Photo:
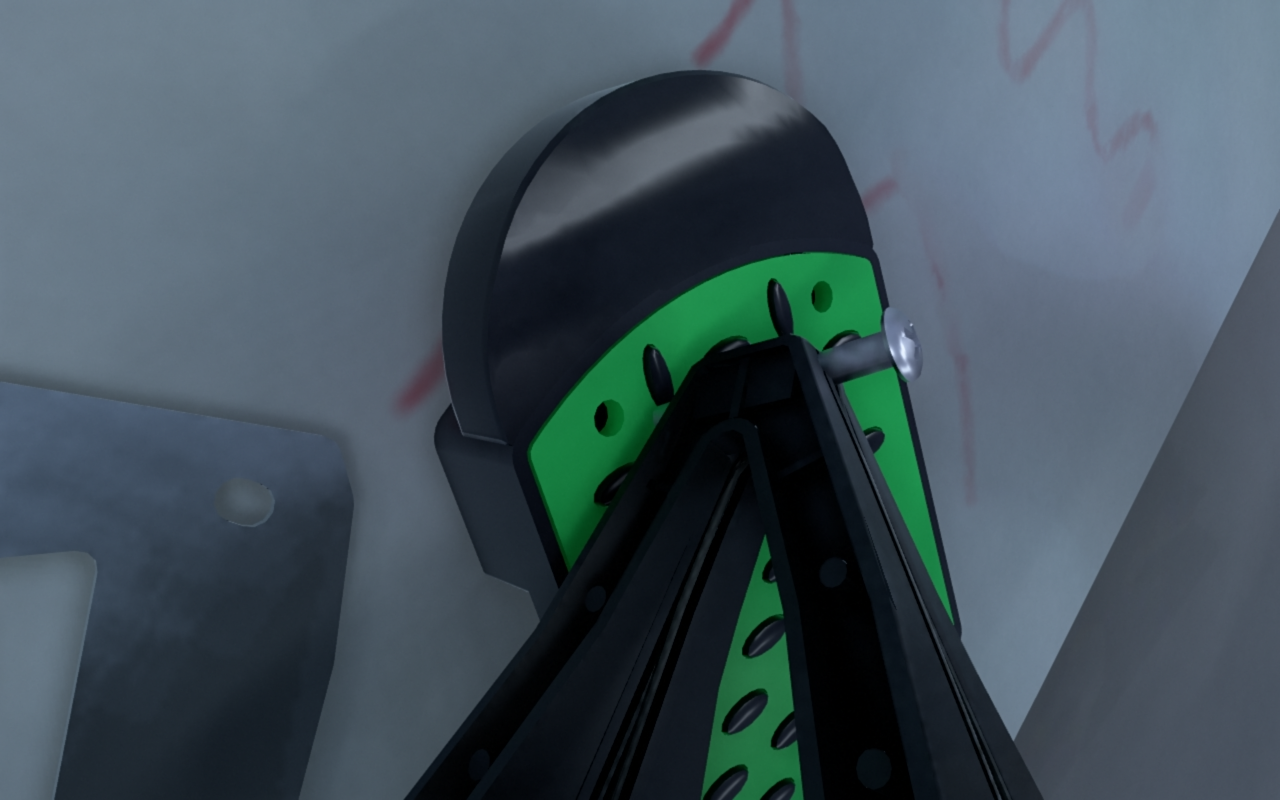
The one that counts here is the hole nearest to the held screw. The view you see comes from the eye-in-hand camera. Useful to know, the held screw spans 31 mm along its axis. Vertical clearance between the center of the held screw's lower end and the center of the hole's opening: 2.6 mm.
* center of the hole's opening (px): (609, 418)
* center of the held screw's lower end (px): (662, 422)
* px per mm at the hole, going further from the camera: 7.0
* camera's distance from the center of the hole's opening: 11.5 cm
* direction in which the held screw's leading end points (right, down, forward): [-0.81, 0.28, 0.52]
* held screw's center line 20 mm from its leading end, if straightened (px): (788, 439)
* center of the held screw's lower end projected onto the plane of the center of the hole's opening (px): (648, 420)

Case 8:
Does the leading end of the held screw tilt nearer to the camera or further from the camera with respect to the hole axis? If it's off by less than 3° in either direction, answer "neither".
nearer

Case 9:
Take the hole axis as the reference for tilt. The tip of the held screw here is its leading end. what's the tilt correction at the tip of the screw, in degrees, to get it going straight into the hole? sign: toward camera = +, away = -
-17°

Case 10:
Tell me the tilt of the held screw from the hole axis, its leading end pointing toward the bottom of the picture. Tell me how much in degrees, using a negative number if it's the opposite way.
+22

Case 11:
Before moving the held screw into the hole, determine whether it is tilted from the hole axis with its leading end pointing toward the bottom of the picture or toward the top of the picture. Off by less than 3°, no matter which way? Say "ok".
down

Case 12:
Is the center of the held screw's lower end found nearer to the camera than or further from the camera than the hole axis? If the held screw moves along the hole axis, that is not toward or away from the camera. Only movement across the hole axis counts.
further

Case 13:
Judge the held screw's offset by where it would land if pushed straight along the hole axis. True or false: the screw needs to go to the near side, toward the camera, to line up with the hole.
True
